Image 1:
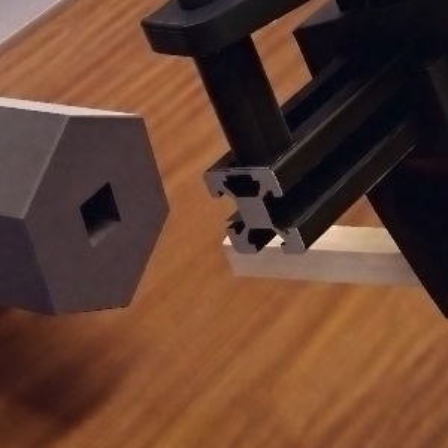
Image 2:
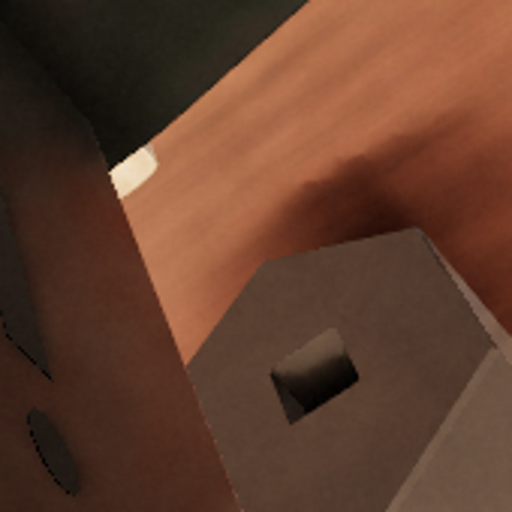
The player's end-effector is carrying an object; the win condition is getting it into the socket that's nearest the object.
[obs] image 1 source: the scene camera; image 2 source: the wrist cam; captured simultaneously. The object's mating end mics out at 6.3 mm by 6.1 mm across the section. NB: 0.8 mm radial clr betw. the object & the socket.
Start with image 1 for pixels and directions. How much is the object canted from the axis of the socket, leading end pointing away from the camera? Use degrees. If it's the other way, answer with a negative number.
5

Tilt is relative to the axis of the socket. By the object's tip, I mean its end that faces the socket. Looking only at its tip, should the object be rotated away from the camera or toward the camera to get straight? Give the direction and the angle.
Toward the camera, 5°

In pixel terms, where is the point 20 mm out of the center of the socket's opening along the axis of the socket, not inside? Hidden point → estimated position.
[201, 231]

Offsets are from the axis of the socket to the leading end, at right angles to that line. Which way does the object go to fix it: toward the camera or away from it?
Toward the camera, 3 mm.

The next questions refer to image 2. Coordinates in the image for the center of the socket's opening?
[312, 374]

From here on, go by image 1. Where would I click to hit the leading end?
[235, 248]

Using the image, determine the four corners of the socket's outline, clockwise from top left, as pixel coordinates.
[79, 207], [108, 181], [121, 221], [92, 247]

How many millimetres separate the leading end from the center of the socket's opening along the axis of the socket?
25 mm

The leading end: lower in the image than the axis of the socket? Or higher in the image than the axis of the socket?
lower

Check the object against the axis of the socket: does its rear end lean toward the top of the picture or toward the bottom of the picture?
up

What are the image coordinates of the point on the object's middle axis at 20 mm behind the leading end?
[341, 252]

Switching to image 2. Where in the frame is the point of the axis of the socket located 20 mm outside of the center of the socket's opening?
[179, 217]

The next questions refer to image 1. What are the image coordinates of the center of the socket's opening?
[100, 214]

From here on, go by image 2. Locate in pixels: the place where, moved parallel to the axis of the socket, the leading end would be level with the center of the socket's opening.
[290, 359]

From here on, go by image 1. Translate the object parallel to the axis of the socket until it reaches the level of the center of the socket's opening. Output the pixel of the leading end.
[111, 227]

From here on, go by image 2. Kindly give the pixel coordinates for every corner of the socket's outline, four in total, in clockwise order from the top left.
[267, 369], [334, 325], [360, 379], [290, 426]

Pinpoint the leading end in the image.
[129, 170]

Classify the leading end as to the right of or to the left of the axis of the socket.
left

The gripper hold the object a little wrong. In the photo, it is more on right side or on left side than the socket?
Left side

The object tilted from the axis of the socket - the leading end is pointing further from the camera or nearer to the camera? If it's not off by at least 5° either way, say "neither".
further

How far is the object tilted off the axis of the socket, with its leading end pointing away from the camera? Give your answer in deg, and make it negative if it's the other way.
8
